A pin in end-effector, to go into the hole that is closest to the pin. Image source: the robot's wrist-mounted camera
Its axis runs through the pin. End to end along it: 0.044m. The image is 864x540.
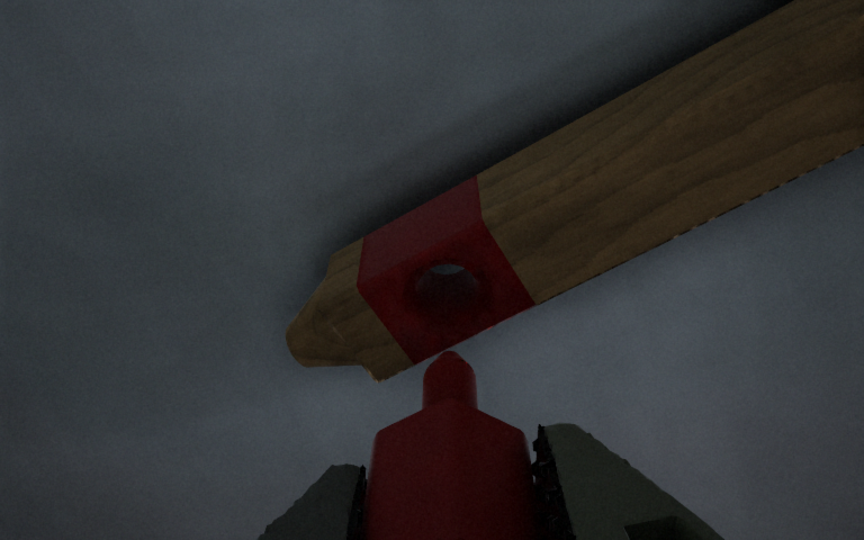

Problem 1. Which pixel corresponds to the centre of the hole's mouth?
(447, 298)

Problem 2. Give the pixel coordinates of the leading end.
(449, 359)

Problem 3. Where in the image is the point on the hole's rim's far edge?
(449, 332)

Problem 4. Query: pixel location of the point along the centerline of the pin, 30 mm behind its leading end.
(450, 513)

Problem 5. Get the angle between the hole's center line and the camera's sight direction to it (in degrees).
32 degrees

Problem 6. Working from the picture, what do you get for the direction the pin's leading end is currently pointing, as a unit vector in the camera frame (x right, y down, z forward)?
[0.02, -0.43, 0.90]

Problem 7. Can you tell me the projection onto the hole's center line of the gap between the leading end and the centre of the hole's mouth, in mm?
5.0 mm

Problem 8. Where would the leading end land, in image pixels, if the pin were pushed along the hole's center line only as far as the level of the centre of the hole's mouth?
(448, 338)

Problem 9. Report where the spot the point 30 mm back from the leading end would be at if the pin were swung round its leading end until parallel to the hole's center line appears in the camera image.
(455, 530)

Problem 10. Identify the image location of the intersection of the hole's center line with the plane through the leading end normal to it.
(448, 318)

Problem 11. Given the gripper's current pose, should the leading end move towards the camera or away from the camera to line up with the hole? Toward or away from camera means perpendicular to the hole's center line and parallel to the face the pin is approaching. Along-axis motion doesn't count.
towards

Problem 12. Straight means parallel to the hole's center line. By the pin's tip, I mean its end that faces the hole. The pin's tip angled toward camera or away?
away

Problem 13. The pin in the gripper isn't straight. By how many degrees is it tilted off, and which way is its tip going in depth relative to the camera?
5°, tip away from the camera

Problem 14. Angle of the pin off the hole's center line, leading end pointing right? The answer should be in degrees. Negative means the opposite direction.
1
